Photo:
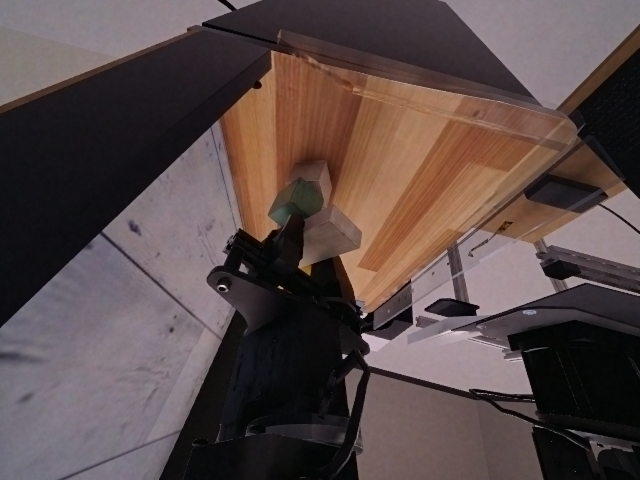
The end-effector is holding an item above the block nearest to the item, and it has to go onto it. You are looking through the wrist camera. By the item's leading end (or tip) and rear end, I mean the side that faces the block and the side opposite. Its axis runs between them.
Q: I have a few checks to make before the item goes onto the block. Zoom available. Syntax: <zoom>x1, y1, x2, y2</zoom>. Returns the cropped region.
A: <zoom>240, 160, 420, 340</zoom>
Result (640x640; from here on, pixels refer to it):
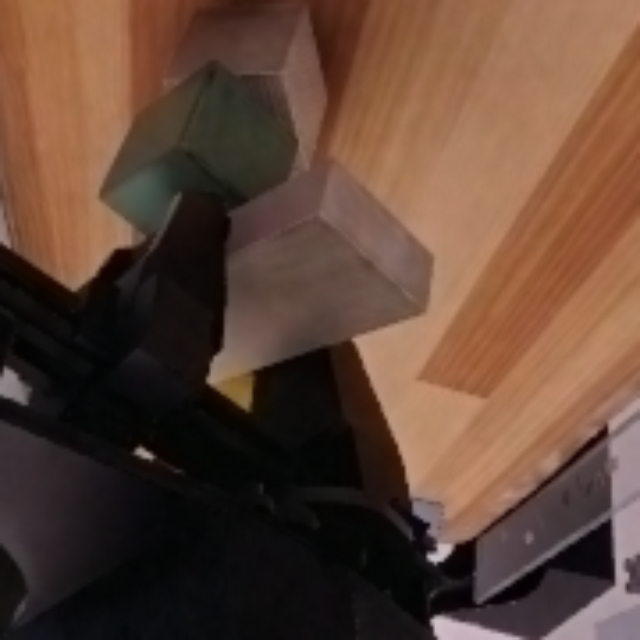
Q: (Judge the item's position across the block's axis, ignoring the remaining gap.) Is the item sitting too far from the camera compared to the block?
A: Yes
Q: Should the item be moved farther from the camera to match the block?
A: No
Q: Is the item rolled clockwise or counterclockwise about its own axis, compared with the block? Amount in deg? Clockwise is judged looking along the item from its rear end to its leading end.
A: 1° counterclockwise
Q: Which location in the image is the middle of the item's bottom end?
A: (222, 282)
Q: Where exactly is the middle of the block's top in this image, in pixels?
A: (183, 214)
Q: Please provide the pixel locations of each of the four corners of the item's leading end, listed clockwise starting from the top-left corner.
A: (59, 302), (334, 154), (436, 255), (151, 364)
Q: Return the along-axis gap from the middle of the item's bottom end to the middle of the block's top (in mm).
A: 10.9
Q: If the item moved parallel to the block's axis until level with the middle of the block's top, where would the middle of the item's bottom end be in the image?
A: (235, 244)
